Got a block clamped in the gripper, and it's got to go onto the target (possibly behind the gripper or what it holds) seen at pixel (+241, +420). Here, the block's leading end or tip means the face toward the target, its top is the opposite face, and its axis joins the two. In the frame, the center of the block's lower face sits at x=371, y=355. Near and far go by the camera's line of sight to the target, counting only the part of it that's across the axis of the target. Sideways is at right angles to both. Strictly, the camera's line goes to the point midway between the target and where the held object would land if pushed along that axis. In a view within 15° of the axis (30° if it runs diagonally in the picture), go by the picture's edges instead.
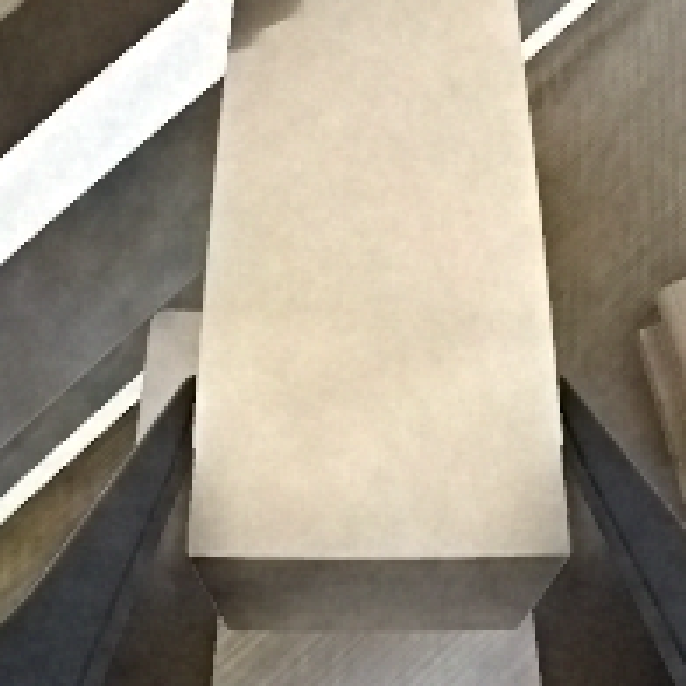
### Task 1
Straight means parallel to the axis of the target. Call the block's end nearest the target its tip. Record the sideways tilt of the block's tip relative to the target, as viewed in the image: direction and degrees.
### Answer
Left, 6°
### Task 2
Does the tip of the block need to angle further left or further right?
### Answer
Further right
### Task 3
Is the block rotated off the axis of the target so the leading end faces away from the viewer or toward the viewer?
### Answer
toward
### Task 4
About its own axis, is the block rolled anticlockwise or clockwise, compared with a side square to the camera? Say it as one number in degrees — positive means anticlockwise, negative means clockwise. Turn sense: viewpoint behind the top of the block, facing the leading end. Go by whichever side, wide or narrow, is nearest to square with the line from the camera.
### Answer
+2
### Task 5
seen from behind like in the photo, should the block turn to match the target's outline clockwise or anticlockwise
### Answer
clockwise
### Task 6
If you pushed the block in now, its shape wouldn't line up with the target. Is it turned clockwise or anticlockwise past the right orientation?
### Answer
It's turned anticlockwise past it.
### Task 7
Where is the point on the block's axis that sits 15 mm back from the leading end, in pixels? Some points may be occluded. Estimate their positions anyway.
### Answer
x=373, y=288
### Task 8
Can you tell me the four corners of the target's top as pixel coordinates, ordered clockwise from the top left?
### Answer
x=149, y=305, x=356, y=312, x=343, y=542, x=124, y=528
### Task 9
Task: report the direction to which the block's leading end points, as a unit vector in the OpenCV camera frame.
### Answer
[-0.04, 0.52, 0.86]
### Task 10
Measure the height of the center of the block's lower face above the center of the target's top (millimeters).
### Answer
22.3 mm
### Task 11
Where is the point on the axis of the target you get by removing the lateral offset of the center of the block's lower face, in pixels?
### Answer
x=209, y=372
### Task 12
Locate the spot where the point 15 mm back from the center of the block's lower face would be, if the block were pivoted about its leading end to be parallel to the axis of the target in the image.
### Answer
x=364, y=309
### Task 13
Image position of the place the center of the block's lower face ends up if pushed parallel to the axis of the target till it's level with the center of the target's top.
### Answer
x=378, y=406
